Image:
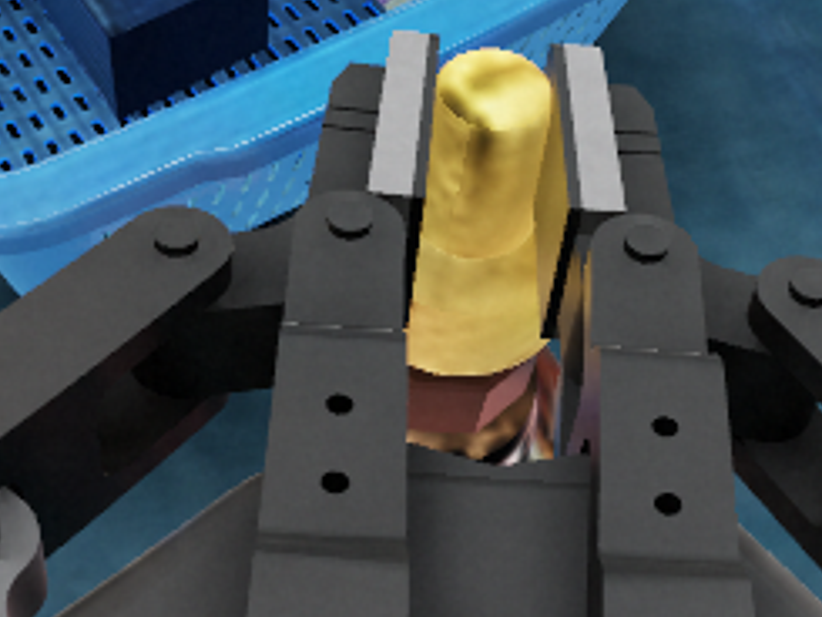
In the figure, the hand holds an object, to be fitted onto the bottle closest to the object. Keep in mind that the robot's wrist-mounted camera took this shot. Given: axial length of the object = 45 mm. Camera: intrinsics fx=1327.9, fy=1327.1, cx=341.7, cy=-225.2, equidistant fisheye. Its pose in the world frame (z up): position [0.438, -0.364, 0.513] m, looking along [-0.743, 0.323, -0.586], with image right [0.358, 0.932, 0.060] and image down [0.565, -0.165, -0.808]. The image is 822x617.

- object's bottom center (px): (456, 285)
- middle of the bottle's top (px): (450, 314)
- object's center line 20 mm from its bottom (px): (472, 206)
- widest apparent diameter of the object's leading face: 225 px
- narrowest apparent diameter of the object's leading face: 177 px
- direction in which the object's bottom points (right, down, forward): [-0.06, 0.84, 0.54]
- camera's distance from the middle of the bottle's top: 21.1 cm
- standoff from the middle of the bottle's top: 2 mm
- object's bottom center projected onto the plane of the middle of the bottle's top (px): (454, 293)
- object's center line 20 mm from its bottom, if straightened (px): (473, 213)
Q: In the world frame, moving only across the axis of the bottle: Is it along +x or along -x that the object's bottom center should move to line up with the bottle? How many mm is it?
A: 3 mm +x
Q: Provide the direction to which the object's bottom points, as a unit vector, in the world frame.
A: [0.06, -0.02, -1.00]
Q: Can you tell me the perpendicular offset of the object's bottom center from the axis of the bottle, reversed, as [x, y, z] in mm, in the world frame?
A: [3.4, -2.2, 0.0]
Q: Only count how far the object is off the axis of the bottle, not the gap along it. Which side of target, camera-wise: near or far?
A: Far.
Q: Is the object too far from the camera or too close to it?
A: Too far from the camera, by 4 mm.
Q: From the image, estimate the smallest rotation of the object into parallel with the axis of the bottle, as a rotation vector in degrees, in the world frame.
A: [1, 3, 0]
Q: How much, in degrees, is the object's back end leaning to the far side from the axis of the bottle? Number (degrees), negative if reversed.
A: 3
